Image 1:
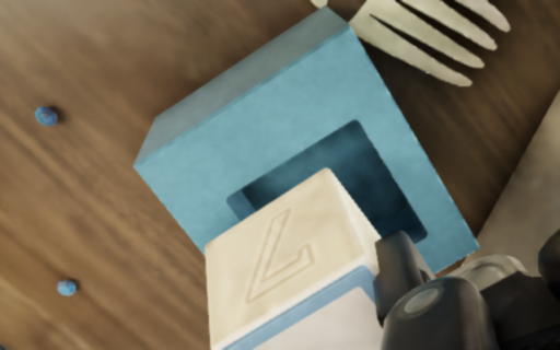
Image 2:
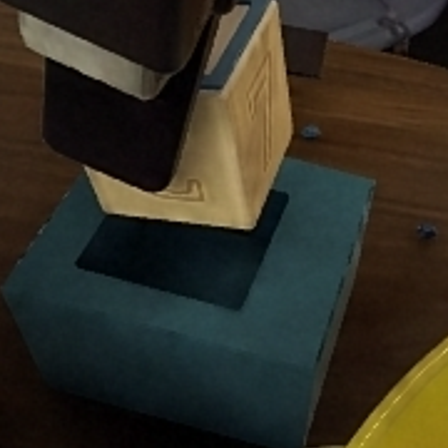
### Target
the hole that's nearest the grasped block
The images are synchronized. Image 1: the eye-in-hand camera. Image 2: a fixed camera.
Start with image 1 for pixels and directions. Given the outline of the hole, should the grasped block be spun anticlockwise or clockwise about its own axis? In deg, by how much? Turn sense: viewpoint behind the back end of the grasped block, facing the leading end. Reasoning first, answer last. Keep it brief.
Across its leading end, its midline runs from [246, 288] to [364, 213]
Matched to the hole, that would run from [244, 287] to [365, 215]
So it's rolled about 2° anticlockwise
So: 2 degrees clockwise

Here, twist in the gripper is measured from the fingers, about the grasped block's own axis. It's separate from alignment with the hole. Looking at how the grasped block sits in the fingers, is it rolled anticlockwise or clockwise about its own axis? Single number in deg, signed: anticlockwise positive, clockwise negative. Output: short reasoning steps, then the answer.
Across its leading end, its midline runs from [246, 288] to [364, 213]
Square in the fingers, that would run from [246, 288] to [364, 213]
So it's rolled about 0°
So: 0

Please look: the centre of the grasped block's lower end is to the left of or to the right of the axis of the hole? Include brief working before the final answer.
Leading end at [303, 251], hole at [329, 217]
Gap along the axis ≈ 9.5 mm
Pushed straight in, it lands at [299, 231]
Its miss has a component of 32.1 px to the left
Scale that way ≈ 4.47 px/mm
Offset = 32.1 / 4.47 = 7.2 mm
So: left

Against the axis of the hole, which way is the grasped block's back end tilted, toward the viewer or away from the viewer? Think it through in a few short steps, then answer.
If it were straight, the grasped block would be seen about 29° from end-on
It's seen about 38° from end-on
Its back end leans 38 - 29 = 9° away from the viewer, so its leading end points toward the viewer
So: away

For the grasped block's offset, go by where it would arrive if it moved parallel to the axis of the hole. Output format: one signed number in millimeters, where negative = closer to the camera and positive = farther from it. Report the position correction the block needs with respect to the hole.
-1.5

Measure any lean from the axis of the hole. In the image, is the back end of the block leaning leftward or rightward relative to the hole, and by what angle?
Rightward, 3°

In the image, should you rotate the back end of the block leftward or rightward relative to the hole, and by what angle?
Leftward, 3°
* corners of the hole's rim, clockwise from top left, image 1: [223, 199], [356, 116], [429, 235], [305, 307]
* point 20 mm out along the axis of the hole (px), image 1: [343, 262]
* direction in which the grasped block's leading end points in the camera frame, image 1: [-0.14, -0.49, 0.86]
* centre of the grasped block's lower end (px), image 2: [203, 171]
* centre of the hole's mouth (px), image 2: [189, 227]
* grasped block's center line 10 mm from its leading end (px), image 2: [192, 130]
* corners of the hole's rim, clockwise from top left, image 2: [144, 155], [291, 194], [241, 312], [72, 266]
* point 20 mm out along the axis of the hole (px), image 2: [182, 154]
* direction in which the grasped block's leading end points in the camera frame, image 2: [0.02, 0.62, 0.78]
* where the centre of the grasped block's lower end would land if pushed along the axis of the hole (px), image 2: [205, 204]
